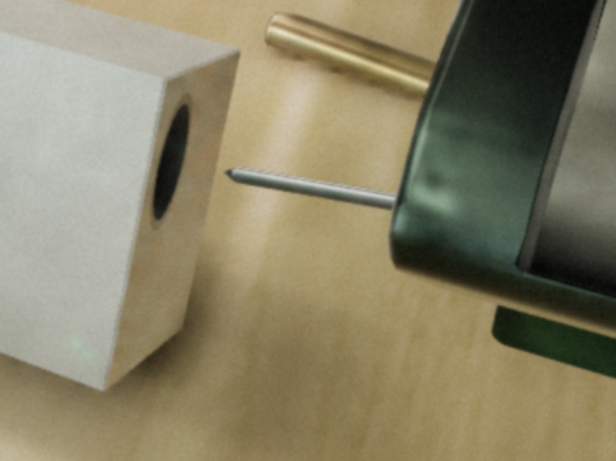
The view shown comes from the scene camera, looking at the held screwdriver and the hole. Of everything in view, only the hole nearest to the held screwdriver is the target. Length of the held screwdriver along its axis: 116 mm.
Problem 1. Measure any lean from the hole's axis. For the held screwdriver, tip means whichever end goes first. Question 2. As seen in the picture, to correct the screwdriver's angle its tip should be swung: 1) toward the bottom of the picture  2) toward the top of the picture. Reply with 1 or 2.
2
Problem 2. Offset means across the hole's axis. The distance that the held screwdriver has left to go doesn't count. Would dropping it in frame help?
Yes
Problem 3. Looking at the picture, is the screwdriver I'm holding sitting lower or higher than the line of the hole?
higher
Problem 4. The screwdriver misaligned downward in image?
No
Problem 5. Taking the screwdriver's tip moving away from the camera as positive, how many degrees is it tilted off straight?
7.5°
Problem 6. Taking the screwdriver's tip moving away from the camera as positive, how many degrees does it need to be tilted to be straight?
-7.5°
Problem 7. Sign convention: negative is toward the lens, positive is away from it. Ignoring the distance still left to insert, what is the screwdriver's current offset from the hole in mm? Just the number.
-2
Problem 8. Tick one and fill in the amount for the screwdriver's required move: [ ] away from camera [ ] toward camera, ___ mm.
Away from camera, 2 mm
